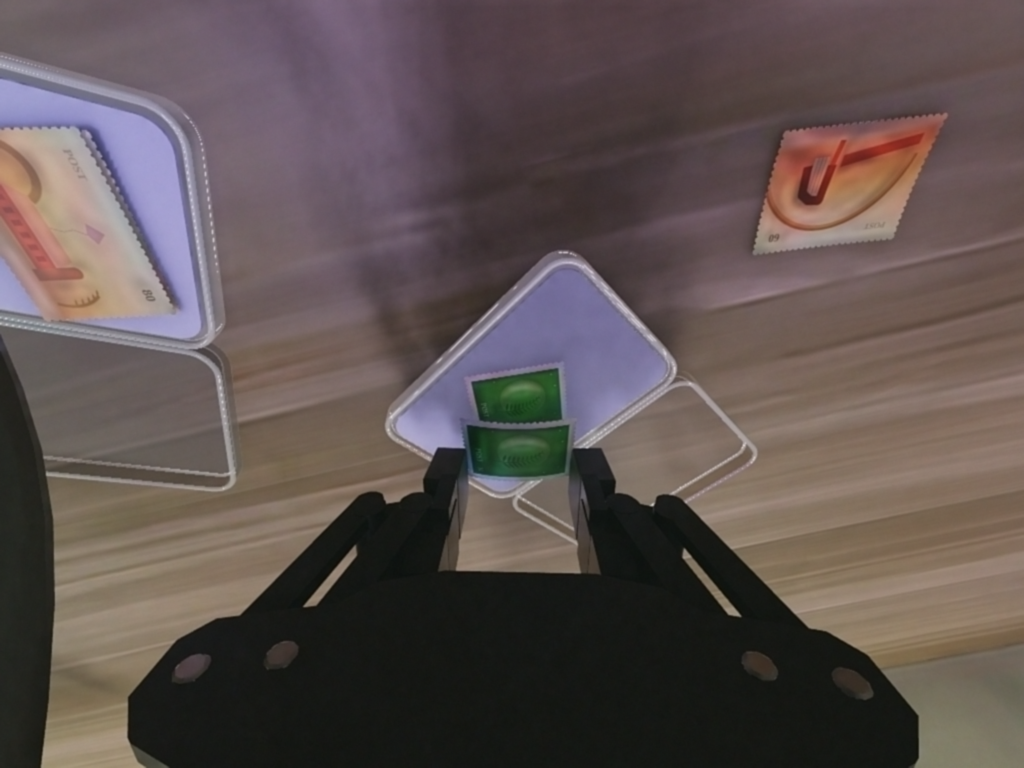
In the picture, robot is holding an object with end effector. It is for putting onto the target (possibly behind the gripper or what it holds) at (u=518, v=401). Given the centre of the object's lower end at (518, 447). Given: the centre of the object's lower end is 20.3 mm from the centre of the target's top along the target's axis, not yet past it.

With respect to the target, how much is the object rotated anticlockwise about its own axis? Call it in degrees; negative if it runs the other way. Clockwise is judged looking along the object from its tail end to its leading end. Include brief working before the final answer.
Across its leading end, its midline runs from (464, 448) to (573, 447)
Matched to the target, that would run from (464, 451) to (573, 444)
So it's rolled about 5° clockwise
Answer: -5

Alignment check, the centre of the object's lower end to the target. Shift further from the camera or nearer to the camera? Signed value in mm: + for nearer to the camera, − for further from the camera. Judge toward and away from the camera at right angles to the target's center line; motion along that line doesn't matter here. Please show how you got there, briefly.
Leading end at (518, 447), target at (518, 401)
Gap along the axis ≈ 20.3 mm
Pushed straight on, it lands at (511, 401)
Its miss has a component of 0.8 px nearer to the camera
Scale that way ≈ 2.49 px/mm
Offset = 0.8 / 2.49 = 0.3 mm
Answer: -0.3

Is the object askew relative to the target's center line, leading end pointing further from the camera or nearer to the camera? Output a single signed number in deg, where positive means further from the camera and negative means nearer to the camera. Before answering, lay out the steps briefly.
If it were straight, the object would be seen about 45° from end-on
It's seen about 51° from end-on
Its tail end leans 51 - 45 = 6° further from the camera, so its leading end points nearer to the camera
Answer: -6

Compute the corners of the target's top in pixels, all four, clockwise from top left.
(463, 376), (564, 361), (568, 423), (477, 437)

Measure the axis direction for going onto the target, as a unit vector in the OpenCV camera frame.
[-0.09, -0.59, 0.80]

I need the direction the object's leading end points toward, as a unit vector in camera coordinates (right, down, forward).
[0.01, -0.68, 0.74]

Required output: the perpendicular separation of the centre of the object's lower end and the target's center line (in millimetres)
2.2 mm
